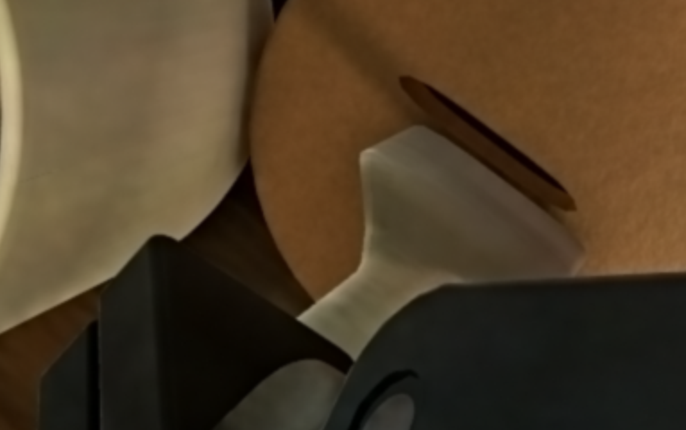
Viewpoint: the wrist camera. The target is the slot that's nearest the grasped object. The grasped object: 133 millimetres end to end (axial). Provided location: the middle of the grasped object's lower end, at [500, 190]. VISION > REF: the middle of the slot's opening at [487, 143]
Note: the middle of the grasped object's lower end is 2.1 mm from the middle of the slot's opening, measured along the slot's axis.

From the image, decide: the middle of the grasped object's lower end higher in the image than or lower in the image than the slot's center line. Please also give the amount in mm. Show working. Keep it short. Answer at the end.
Leading end at [500, 190], slot at [487, 143]
Gap along the axis ≈ 2.1 mm
Pushed straight in, it lands at [503, 188]
Its miss has a component of 44.9 px toward the bottom of the picture
Scale that way ≈ 6.88 px/mm
Offset = 44.9 / 6.88 = 6.5 mm
Final answer: lower, 6.5 mm
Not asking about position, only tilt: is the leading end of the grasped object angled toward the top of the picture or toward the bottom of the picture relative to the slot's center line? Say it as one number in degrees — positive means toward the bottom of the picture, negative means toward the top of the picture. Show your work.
Leading end at [500, 190]
50 mm back along its center line: [425, 258]
If it were straight, that would be at [429, 252]
The difference has a component of 6.2 px toward the bottom of the picture
At about 8.53 px/mm, that's 6.2 / 8.53 = 0.7 mm
Its back end leans asin(0.7 / 50) = 1° that way, so its leading end points toward the top of the picture
Final answer: -1
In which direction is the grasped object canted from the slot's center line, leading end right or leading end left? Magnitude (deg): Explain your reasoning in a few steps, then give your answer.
Leading end at [500, 190]
50 mm back along its center line: [425, 258]
If it were straight, that would be at [429, 252]
The difference has a component of 4.9 px left
At about 8.49 px/mm, that's 4.9 / 8.49 = 0.6 mm
Its back end leans asin(0.6 / 50) = 1° that way, so its leading end points right
Final answer: right, 1 degree
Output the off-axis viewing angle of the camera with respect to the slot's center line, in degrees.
12 degrees
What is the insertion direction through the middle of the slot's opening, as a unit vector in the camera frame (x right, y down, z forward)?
[0.18, -0.19, 0.96]
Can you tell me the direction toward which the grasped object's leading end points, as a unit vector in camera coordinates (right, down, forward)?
[0.19, -0.21, 0.96]
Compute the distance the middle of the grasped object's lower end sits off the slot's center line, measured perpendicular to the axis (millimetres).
6.9 mm
